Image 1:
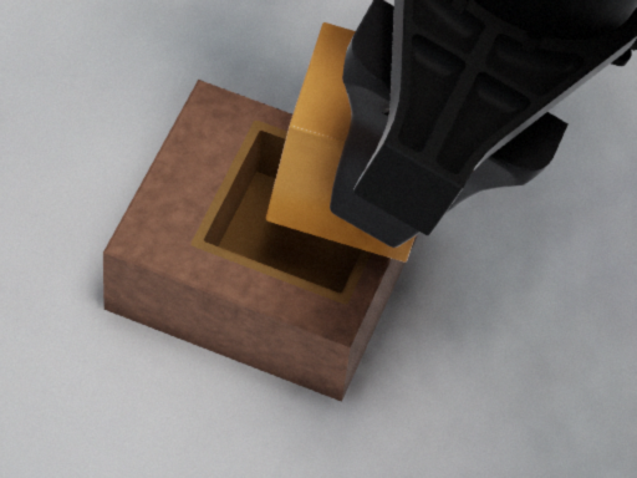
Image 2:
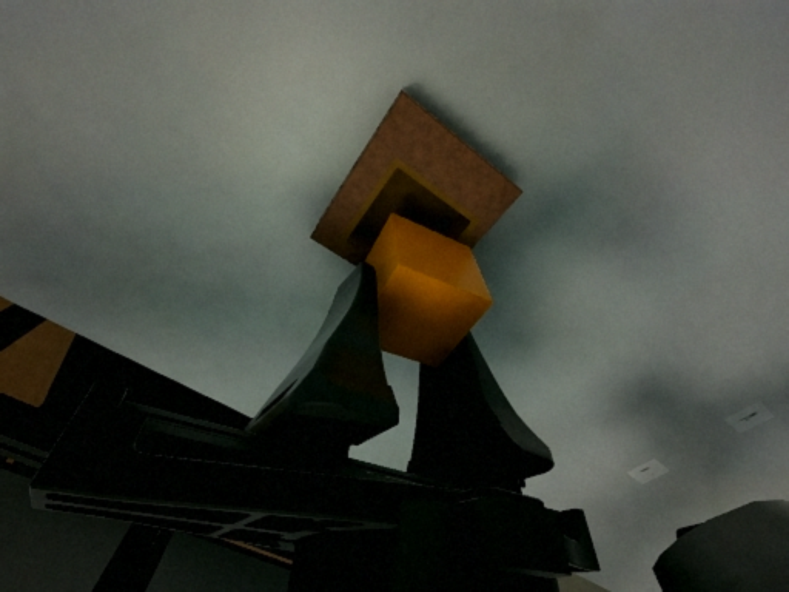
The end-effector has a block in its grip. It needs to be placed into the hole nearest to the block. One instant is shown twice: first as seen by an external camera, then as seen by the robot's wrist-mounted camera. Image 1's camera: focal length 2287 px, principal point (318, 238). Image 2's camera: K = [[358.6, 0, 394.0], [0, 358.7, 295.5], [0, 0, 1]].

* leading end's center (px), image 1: (350, 188)
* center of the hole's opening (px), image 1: (299, 210)
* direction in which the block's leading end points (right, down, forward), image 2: [-0.06, -0.62, 0.78]
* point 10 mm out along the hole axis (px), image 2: (408, 240)
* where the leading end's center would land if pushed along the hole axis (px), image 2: (409, 260)
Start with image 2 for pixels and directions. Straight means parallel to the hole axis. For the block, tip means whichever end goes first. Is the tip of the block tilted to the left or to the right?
The tip is tilted to the left.
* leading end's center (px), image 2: (410, 264)
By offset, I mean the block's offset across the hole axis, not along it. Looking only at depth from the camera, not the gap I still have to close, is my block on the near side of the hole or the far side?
It's on the far side.
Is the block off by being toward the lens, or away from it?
Away from the lens, 15 mm.
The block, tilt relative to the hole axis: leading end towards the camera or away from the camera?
towards
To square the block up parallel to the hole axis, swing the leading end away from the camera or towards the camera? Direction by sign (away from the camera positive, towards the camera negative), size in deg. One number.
8
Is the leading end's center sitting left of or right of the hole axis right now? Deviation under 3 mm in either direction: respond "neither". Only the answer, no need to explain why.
neither
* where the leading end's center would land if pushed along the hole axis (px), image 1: (349, 197)
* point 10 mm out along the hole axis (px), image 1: (302, 189)
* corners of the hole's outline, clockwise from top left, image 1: (260, 129), (395, 179), (341, 293), (201, 240)
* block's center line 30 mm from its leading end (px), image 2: (417, 306)
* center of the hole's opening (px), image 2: (407, 231)
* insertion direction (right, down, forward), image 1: [-0.07, 0.54, 0.84]
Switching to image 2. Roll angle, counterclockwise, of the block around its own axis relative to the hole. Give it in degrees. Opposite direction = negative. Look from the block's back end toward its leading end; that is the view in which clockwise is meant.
8
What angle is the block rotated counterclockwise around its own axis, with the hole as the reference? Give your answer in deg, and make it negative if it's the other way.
8
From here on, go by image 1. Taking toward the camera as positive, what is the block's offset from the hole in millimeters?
-6 mm
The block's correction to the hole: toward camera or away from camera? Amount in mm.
Toward camera, 6 mm.
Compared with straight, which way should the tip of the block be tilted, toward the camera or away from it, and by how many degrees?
Away from the camera, 6°
